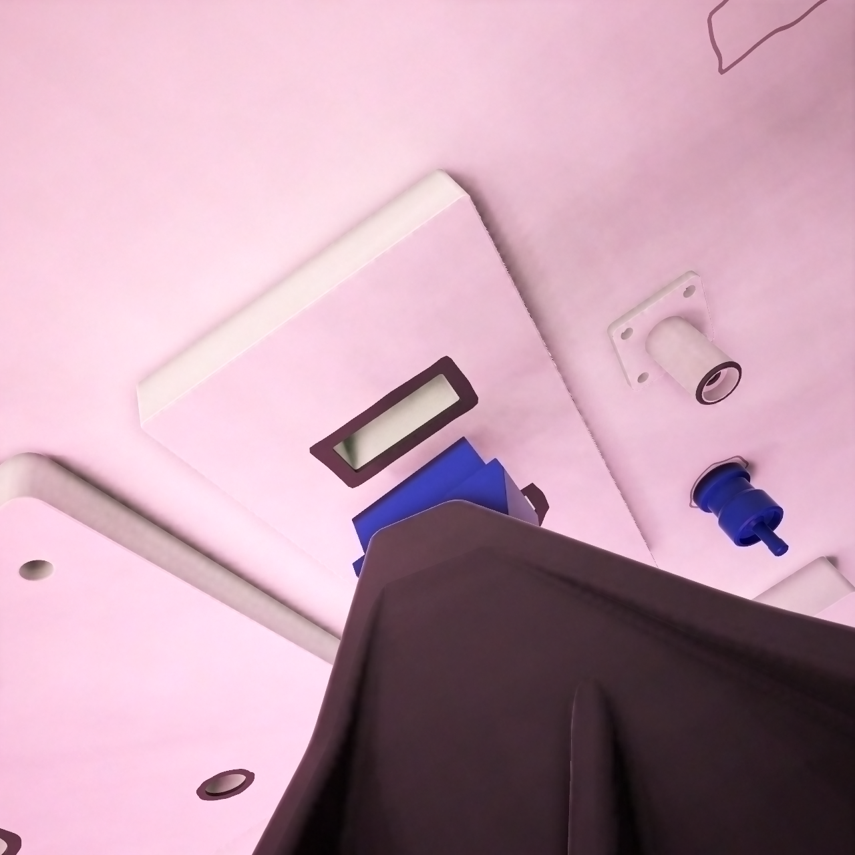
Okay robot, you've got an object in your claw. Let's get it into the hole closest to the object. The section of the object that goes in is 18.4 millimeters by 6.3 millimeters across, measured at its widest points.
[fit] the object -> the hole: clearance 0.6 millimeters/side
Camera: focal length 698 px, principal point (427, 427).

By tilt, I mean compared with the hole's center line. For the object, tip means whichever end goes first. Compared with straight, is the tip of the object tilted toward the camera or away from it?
The tip is tilted 15° away from the camera.
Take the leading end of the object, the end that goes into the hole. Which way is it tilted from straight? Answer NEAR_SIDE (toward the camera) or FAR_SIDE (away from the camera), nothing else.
FAR_SIDE
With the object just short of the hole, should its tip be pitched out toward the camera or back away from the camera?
Out toward the camera
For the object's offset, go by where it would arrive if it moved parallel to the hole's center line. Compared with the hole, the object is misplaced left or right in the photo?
Left
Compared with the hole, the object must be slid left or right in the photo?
Right
